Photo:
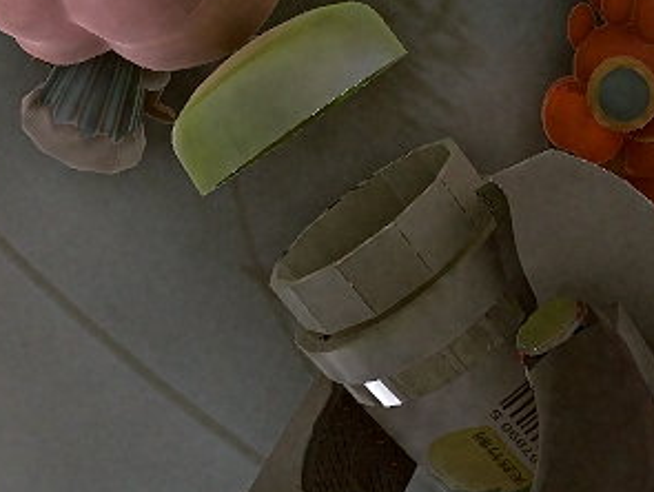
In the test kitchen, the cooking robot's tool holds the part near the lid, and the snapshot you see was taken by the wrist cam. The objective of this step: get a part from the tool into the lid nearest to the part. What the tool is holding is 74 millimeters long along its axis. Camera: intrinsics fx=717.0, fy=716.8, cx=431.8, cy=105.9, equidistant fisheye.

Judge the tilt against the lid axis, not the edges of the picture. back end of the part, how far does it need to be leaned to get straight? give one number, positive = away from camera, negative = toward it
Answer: -6°
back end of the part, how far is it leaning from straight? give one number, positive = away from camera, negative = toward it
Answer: +6°
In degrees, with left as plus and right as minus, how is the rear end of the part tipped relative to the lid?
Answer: -2°
